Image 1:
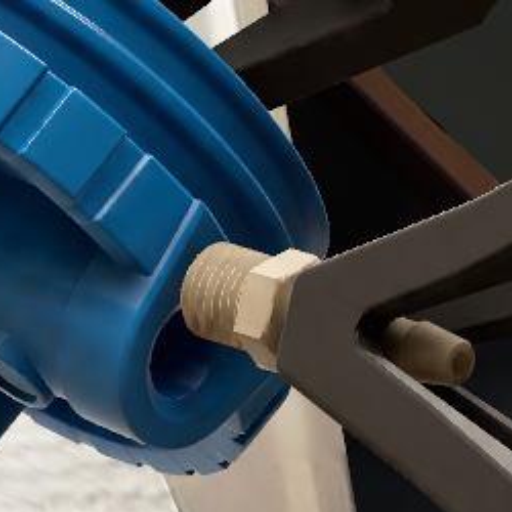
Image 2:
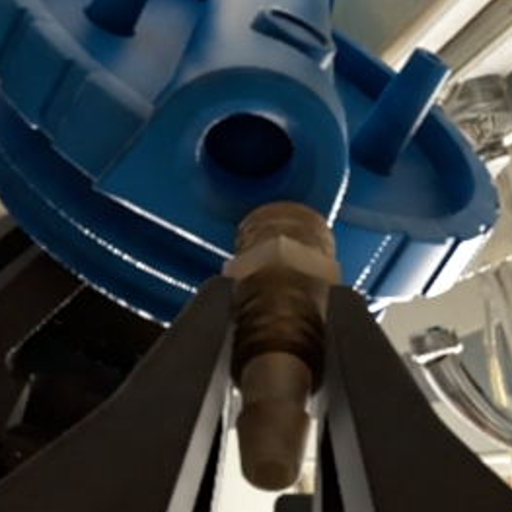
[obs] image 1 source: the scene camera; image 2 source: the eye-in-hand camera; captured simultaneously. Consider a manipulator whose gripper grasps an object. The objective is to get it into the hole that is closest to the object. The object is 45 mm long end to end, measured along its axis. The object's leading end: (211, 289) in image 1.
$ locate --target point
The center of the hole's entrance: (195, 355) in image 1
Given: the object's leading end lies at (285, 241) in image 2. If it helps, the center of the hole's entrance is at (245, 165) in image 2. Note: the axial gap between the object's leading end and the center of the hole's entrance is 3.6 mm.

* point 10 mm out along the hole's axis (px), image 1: (247, 376)
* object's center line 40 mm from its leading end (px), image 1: (435, 356)
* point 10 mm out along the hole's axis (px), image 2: (240, 196)
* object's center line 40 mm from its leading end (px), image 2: (272, 444)
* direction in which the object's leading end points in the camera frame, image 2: [0.03, -0.35, 0.93]
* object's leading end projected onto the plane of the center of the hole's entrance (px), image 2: (285, 229)
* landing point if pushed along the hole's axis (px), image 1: (192, 281)
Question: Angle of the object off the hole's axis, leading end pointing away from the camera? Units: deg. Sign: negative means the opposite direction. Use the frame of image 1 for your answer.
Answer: 0.0
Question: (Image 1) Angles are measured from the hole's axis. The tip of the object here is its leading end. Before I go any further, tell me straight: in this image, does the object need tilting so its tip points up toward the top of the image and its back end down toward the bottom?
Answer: Yes
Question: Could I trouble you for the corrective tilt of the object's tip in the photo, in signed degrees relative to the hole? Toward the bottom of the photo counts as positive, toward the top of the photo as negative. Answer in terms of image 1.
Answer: -3.8°
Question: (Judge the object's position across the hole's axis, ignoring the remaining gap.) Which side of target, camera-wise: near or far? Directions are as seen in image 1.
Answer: Near.
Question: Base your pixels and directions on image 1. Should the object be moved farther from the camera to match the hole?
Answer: Yes
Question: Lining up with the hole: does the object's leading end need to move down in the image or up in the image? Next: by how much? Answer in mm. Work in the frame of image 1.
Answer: down, 9.3 mm
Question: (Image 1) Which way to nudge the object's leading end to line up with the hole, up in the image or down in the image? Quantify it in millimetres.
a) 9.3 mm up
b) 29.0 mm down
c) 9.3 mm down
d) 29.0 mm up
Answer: c
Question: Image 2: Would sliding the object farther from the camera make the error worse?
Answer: Yes
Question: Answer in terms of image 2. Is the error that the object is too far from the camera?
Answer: Yes
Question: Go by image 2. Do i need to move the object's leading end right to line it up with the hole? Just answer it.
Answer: no
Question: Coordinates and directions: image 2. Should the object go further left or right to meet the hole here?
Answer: left
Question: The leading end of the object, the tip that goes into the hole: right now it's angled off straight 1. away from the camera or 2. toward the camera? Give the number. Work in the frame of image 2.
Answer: 2
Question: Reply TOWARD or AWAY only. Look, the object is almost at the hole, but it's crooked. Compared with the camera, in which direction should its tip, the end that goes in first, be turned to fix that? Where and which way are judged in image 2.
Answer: AWAY
